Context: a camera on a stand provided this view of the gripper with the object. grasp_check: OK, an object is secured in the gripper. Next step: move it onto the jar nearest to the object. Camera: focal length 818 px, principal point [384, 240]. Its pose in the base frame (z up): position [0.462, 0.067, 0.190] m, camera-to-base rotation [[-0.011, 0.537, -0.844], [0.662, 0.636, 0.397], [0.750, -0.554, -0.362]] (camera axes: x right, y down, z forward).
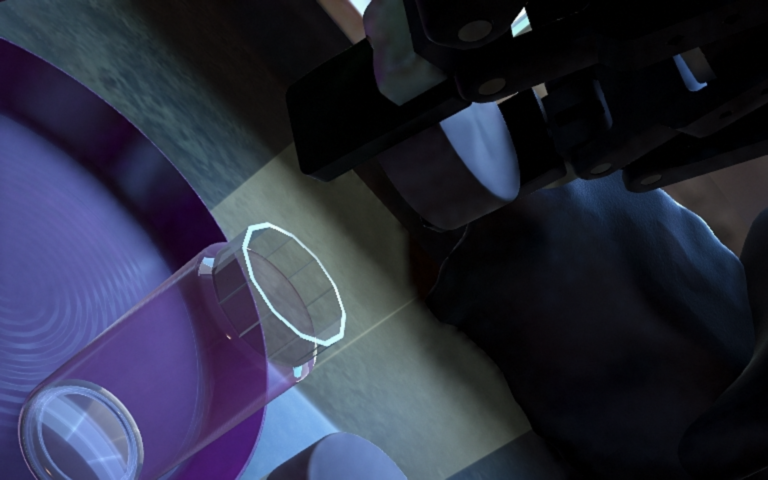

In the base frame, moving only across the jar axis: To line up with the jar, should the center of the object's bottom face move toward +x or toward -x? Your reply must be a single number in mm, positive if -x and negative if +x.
2.4
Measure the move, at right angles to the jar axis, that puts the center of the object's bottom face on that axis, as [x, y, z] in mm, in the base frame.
[-2.4, 11.1, 0.0]
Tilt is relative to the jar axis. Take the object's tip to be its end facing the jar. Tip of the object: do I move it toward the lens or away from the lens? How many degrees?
Toward the lens, 7°
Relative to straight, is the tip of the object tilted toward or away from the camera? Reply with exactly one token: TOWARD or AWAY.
AWAY
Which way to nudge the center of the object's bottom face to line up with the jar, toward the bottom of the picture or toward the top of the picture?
Down
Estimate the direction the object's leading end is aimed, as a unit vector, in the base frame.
[-0.16, -0.09, -0.98]
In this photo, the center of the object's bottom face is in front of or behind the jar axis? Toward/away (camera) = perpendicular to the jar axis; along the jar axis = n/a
In front
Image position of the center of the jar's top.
[296, 282]
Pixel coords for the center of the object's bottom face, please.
[414, 143]
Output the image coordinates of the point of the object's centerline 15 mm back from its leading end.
[470, 111]
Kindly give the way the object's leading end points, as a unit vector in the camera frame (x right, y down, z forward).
[-0.80, 0.40, 0.46]
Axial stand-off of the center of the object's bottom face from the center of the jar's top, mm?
48.4 mm
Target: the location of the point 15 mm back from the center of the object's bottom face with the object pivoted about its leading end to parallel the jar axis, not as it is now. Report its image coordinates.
[466, 102]
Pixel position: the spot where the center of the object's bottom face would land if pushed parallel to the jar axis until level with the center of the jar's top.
[264, 260]
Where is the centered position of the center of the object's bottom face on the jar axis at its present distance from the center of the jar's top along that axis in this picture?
[445, 171]
